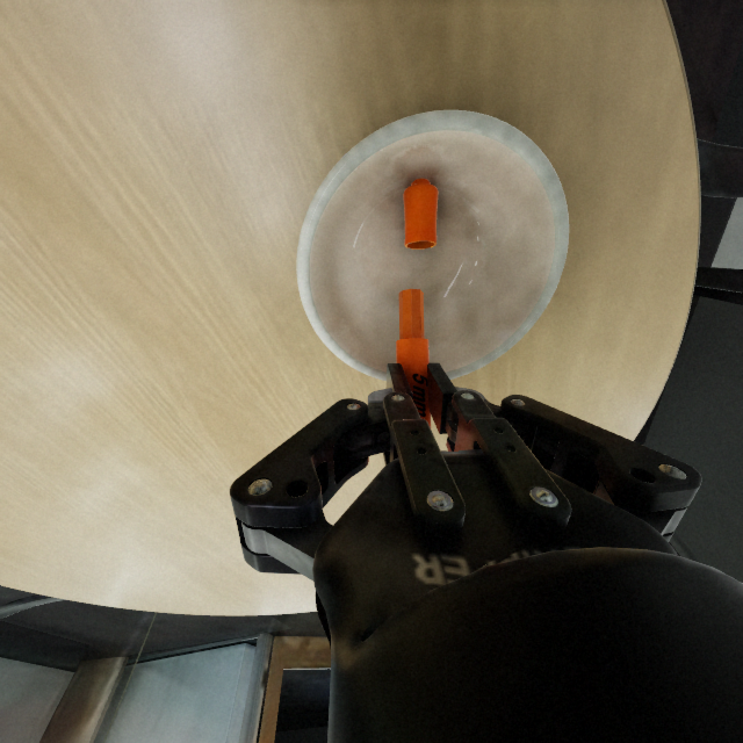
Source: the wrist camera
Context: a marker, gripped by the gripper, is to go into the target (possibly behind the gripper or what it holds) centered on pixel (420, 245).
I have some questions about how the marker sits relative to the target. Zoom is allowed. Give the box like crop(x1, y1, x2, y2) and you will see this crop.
crop(310, 220, 470, 380)
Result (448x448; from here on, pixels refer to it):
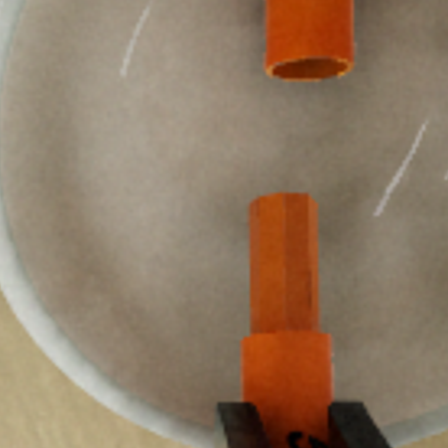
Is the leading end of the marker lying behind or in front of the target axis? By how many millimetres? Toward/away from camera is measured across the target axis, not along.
Hard to tell from this view: somewhere between 7 mm in front and 3 mm behind. A closer look or another angle would help.
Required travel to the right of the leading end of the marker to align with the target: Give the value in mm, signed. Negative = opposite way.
5
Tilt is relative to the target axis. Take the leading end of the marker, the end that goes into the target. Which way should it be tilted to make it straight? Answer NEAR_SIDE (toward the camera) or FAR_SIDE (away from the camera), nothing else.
NEAR_SIDE
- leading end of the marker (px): (282, 203)
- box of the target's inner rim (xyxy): [271, 58, 347, 79]
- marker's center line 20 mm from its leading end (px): (284, 303)
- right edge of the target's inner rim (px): (348, 67)
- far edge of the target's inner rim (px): (308, 79)
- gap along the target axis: 26 mm
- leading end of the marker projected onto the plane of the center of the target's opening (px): (282, 67)
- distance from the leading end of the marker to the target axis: 6 mm
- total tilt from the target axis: 11.0°
